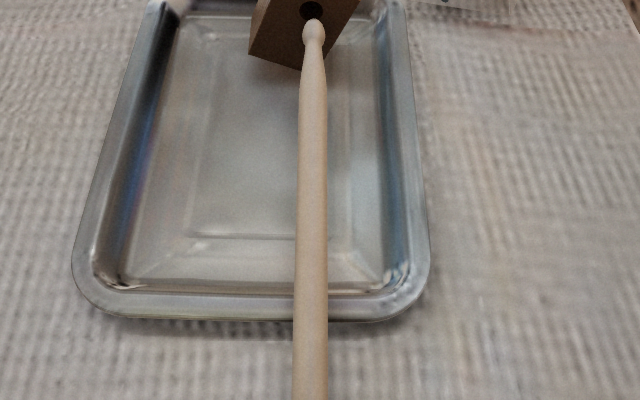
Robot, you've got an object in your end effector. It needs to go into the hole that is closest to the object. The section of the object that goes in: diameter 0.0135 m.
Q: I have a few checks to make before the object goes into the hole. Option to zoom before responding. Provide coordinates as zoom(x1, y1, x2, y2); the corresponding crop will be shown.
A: zoom(260, 0, 390, 130)
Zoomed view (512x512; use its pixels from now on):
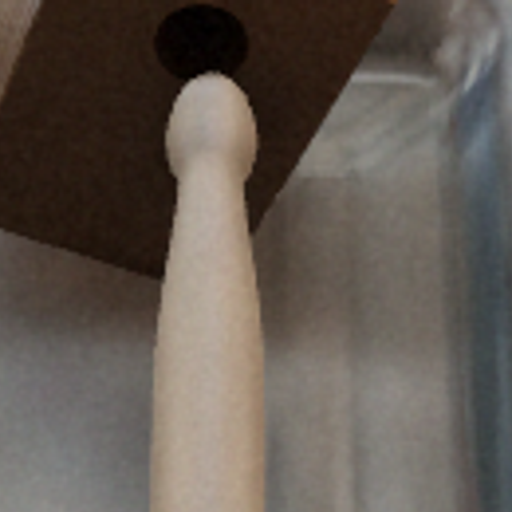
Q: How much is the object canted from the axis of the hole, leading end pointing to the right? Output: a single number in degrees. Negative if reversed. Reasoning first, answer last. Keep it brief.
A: Leading end at [212, 85]
50 mm back along its center line: [209, 357]
If it were straight, that would be at [210, 335]
The difference has a component of 0.1 px to the left
At about 7.14 px/mm, that's 0.1 / 7.14 = 0.0 mm
Its back end leans asin(0.0 / 50) = 0° that way
Answer: 0
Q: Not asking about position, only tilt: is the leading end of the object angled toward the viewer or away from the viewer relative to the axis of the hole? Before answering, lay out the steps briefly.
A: Leading end at [212, 85]
50 mm back along its center line: [209, 357]
If it were straight, that would be at [210, 335]
The difference has a component of 22.9 px away from the viewer
At about 4.92 px/mm, that's 22.9 / 4.92 = 4.7 mm
Its back end leans asin(4.7 / 50) = 5° that way, so its leading end points toward the viewer
Answer: toward
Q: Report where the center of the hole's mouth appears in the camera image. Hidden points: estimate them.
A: [201, 44]
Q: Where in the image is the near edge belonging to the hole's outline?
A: [201, 4]
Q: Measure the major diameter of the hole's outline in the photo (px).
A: 94
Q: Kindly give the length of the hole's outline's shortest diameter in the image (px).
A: 79
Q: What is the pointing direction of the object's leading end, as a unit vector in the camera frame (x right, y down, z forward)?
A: [0.00, -0.92, 0.39]
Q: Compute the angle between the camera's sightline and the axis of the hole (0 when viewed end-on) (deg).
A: 39
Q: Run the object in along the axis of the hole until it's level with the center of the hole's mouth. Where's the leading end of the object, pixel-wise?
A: [212, 46]
